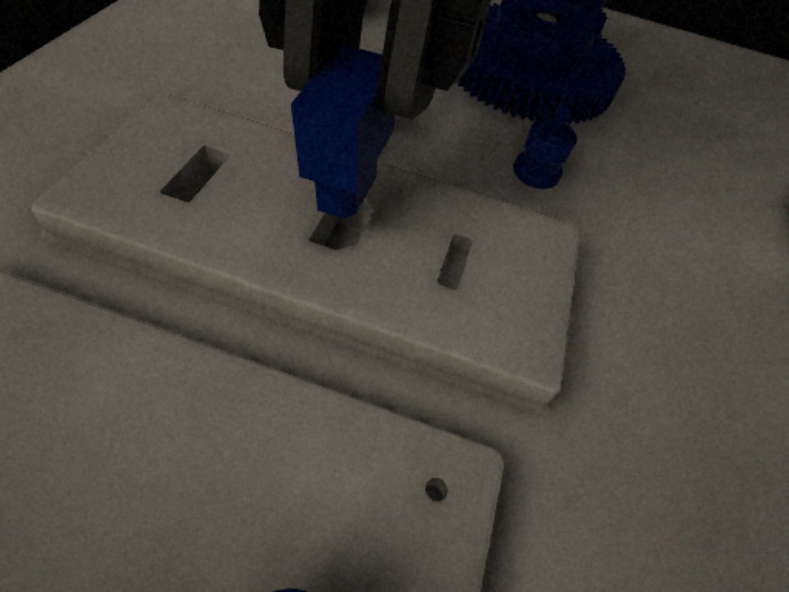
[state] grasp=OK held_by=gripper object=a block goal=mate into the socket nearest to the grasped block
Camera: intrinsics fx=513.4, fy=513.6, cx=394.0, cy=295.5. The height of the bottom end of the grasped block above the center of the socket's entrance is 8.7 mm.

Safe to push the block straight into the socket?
Not yet. Swing the block's rear end 4° right, pivoting on its lower end. Then push it straight in.
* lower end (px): (349, 190)
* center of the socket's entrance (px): (344, 220)
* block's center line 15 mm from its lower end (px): (348, 132)
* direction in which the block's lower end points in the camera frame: [-0.06, 0.58, 0.82]
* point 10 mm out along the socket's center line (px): (347, 187)
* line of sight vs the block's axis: 47°
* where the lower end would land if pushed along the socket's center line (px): (346, 218)
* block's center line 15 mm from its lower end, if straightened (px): (354, 131)
